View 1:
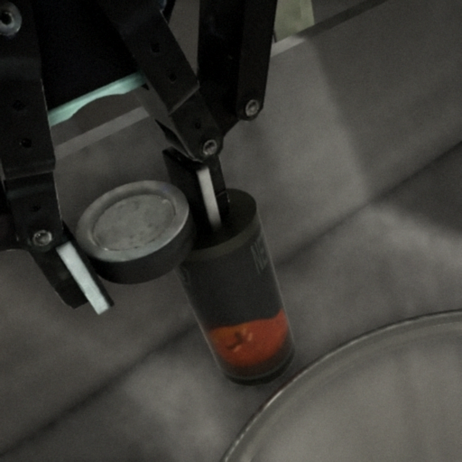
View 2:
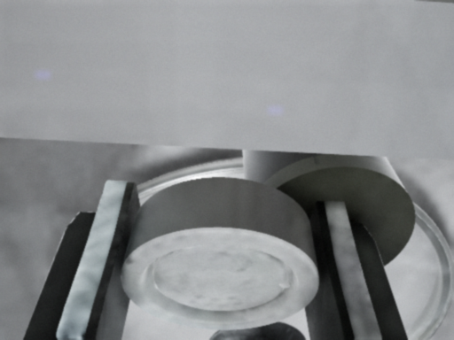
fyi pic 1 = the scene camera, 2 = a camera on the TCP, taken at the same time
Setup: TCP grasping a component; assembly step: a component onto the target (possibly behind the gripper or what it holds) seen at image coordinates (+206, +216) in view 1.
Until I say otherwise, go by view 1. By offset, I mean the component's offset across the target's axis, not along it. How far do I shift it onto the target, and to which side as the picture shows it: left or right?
25.9 mm to the right

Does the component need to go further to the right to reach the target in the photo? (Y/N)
Y

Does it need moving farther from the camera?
Yes.

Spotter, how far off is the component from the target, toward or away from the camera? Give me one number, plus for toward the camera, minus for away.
+5.9 mm

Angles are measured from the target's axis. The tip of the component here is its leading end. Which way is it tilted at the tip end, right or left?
left

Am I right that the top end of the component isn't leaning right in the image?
No

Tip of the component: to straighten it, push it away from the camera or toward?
Toward
